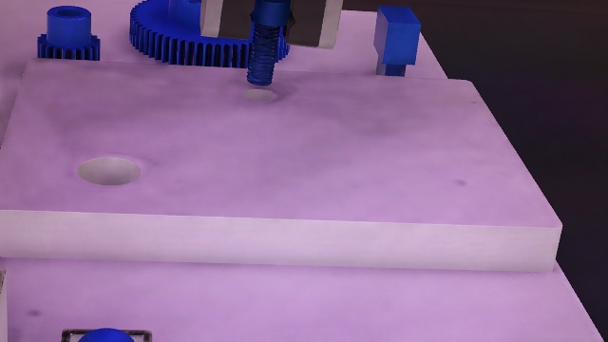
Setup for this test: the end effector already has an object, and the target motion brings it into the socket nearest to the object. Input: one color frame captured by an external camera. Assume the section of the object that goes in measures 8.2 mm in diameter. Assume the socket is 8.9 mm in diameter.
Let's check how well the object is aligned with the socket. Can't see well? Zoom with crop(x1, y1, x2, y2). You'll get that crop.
crop(190, 0, 330, 140)
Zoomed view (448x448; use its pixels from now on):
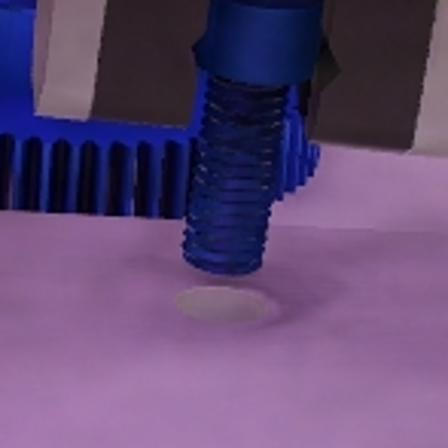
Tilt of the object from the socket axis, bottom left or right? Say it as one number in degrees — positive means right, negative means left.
-3
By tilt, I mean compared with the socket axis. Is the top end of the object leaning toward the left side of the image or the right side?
Right side
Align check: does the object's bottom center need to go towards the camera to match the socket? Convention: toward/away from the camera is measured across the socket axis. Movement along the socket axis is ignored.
No
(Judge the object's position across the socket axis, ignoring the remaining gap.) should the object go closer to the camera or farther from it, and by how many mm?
farther from the camera, 3.6 mm
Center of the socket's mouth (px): (221, 303)
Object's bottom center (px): (221, 259)
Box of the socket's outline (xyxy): [176, 286, 266, 320]
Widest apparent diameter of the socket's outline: 90 px
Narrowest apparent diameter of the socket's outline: 34 px
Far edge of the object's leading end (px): (222, 243)
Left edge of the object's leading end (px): (179, 253)
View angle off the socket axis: 68°
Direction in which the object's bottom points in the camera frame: [-0.15, 0.88, 0.44]
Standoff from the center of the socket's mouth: 6.1 mm
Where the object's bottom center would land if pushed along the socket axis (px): (216, 316)
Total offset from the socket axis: 3.6 mm
